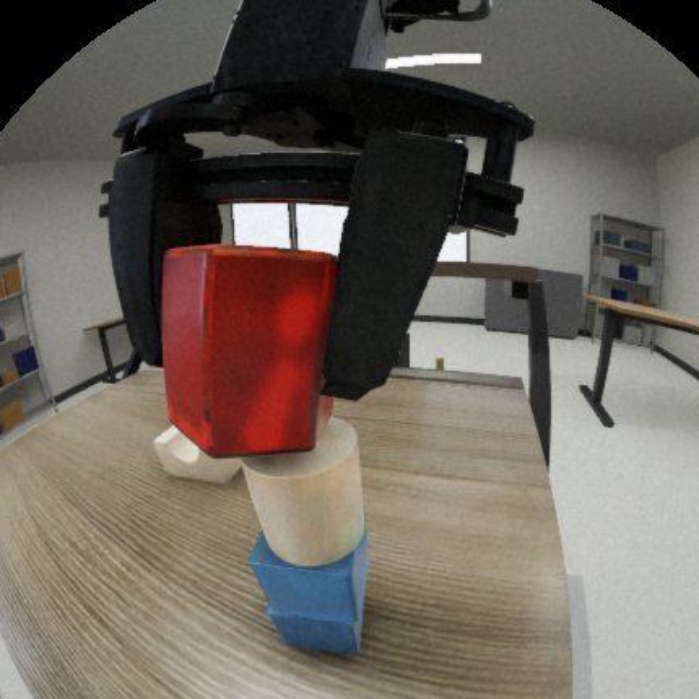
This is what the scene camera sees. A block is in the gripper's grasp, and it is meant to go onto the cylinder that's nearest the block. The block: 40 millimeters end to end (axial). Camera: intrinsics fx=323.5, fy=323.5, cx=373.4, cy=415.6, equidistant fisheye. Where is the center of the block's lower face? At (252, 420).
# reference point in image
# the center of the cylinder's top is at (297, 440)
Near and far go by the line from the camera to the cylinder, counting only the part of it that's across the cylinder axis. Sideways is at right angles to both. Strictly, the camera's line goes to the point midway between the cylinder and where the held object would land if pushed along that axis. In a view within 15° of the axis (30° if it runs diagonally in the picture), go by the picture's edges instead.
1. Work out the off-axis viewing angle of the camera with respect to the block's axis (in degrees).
63.0 degrees

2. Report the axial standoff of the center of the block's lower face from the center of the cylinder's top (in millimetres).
4.3 mm

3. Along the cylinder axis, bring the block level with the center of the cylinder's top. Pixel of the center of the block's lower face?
(255, 435)

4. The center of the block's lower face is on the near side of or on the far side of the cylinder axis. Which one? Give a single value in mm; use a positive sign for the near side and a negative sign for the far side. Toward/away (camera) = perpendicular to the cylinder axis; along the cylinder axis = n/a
-6.9

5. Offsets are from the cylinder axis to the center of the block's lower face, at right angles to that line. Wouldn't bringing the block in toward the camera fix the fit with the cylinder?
Yes

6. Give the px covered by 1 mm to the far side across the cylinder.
2.1

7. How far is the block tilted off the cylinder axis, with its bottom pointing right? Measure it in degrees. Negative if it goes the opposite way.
-11.1

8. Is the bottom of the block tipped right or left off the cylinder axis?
left

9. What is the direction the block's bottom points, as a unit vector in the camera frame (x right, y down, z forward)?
[-0.16, 0.90, 0.41]

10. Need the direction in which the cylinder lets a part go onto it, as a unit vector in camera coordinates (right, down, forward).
[0.04, 0.89, 0.45]

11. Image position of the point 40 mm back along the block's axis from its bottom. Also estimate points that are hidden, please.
(261, 251)
